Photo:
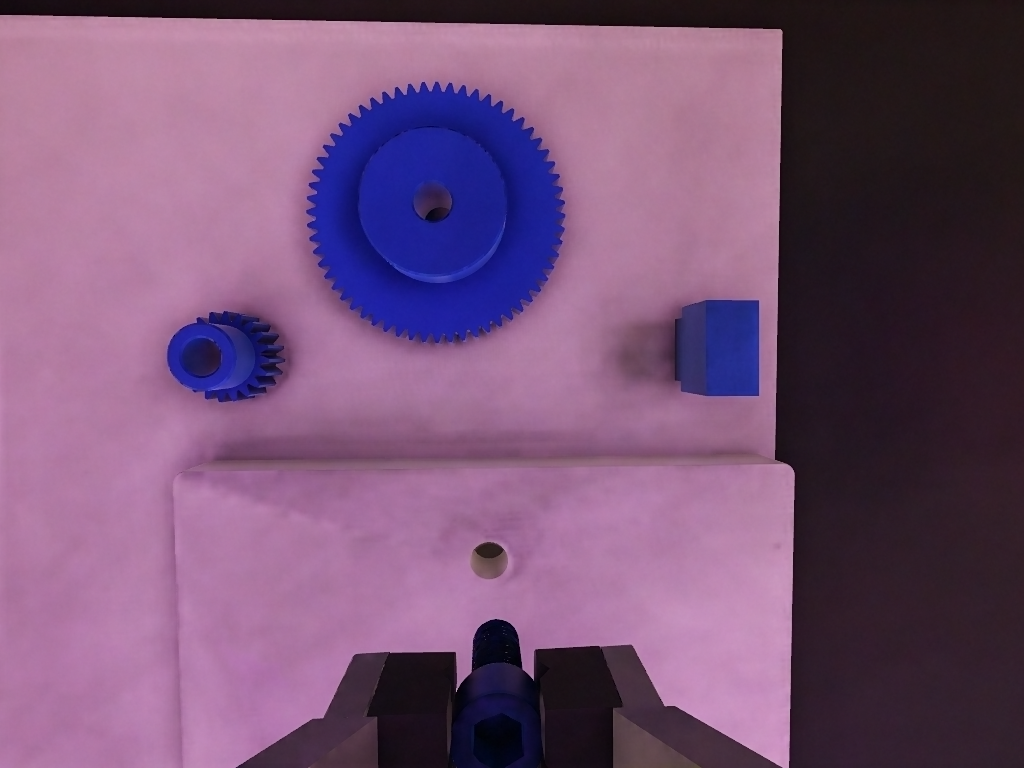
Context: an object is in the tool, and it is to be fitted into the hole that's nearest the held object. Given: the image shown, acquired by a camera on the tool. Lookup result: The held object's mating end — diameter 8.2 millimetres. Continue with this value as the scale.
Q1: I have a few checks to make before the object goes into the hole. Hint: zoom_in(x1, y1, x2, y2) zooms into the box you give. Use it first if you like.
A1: zoom_in(320, 468, 620, 768)
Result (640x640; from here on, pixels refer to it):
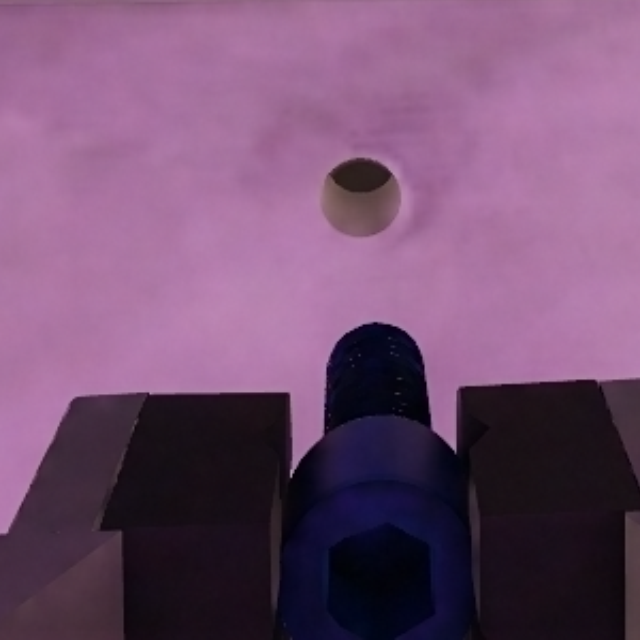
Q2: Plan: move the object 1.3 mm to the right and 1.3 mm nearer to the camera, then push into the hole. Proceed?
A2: Not yet. That move goes the wrong way. Move the object 1.3 mm to the left and 1.3 mm nearer to the camera. Then push it straight in.
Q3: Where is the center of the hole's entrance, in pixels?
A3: (360, 197)
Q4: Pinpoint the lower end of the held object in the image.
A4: (375, 367)
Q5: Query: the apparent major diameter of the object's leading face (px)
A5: 99
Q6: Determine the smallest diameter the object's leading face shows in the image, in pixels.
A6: 96
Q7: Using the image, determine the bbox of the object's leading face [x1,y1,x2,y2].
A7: [326, 318, 424, 416]
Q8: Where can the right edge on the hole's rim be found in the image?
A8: (400, 197)
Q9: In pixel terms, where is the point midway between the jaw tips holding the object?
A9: (374, 473)
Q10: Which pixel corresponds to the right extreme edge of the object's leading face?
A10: (424, 366)
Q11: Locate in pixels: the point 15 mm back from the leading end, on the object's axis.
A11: (376, 469)
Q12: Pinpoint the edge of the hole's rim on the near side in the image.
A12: (360, 158)
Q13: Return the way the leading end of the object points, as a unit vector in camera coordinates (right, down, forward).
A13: [-0.03, -0.01, 1.00]
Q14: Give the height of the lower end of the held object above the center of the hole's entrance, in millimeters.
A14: 35.3
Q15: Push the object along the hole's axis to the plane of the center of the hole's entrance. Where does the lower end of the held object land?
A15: (372, 208)
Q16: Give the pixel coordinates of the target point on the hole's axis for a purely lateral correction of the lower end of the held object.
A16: (359, 353)
